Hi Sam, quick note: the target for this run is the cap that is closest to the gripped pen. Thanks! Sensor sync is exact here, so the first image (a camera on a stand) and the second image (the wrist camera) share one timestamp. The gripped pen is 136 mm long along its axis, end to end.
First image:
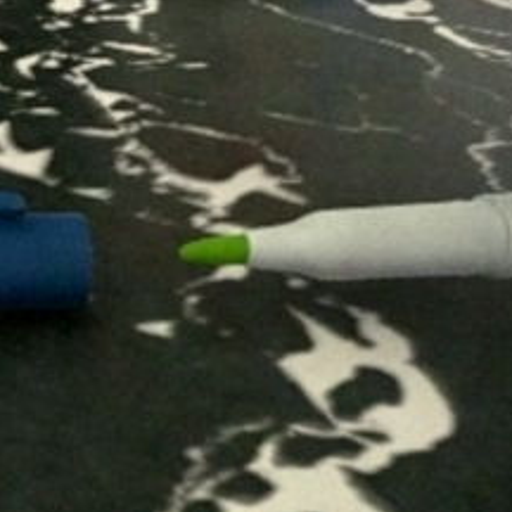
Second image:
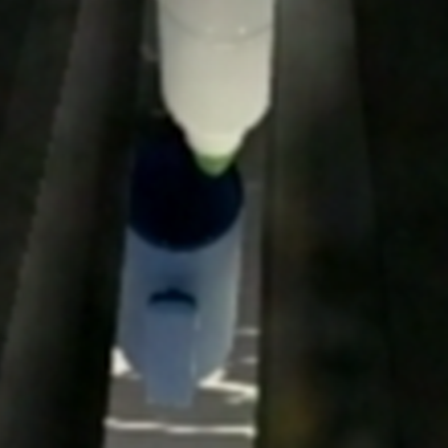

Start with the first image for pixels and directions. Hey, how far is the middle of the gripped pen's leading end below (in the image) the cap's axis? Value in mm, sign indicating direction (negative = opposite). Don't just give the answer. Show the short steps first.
Leading end at (179, 253), cap at (81, 259)
Gap along the axis ≈ 10.8 mm
Pushed straight in, it lands at (87, 255)
Its miss has a component of 3.8 px toward the top of the picture
Scale that way ≈ 8.72 px/mm
Offset = 3.8 / 8.72 = 0.4 mm
Final answer: -0.4
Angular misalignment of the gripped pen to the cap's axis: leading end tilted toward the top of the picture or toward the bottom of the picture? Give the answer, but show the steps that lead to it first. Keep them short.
Leading end at (179, 253)
30 mm back along its center line: (427, 239)
If it were straight, that would be at (427, 246)
The difference has a component of 6.9 px toward the top of the picture
At about 8.53 px/mm, that's 6.9 / 8.53 = 0.8 mm
Its back end leans asin(0.8 / 30) = 2° that way, so its leading end points toward the bottom of the picture
Final answer: down
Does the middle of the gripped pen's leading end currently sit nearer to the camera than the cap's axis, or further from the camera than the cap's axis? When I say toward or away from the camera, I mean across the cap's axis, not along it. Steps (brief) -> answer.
The first image: leading end at (179, 253), cap at (81, 259)
The second image: leading end at (212, 166), cap at (181, 191)
Let g be the gap along the axis, d the offset away from the first image's camera, and s the offset downward in the first image
s ≈ -0.4 mm
In the first image it looks 11.2 mm out along the axis: 0.98 g - 0.22 d = 11.2
In the second image it looks 2.5 mm across the axis (right is positive): -0.88 d + 0.48 s = 2.5
Solving: g = 10.7 mm, d = -3.1 mm
Final answer: nearer
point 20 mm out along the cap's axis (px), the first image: (247, 254)
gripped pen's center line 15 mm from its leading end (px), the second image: (216, 95)
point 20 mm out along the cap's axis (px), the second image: (185, 97)
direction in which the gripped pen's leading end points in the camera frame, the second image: [-0.02, 0.51, 0.86]
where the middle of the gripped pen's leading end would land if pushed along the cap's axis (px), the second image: (209, 213)
